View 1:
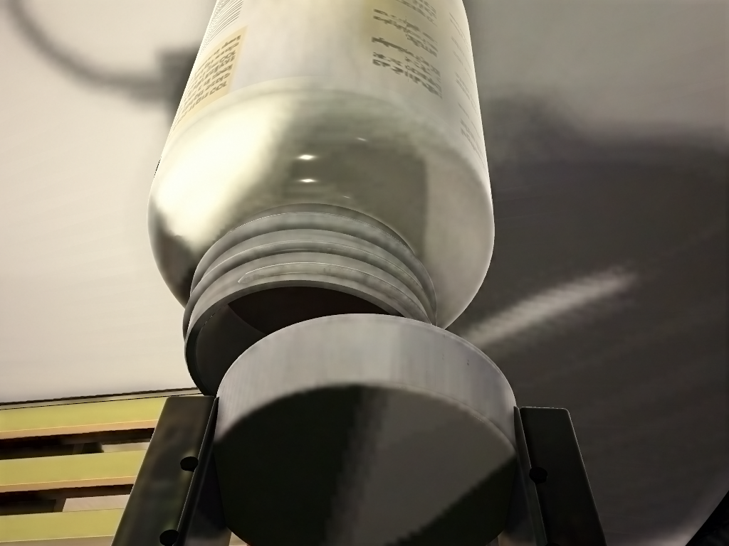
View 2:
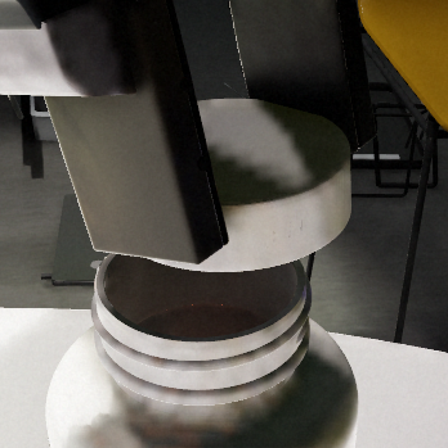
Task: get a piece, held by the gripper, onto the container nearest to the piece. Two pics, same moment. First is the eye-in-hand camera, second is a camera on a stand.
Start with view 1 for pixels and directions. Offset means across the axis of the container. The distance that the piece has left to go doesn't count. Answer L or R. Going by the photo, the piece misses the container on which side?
R

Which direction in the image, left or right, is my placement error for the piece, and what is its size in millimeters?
Right, 9 mm

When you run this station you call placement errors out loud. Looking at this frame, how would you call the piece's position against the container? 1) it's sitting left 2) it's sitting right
2

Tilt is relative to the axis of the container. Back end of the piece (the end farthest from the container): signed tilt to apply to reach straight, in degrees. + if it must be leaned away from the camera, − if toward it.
4°

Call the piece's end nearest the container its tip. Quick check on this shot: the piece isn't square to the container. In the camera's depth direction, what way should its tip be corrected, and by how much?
Toward the camera, 4°

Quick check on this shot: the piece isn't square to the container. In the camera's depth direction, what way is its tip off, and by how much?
Away from the camera, 4°
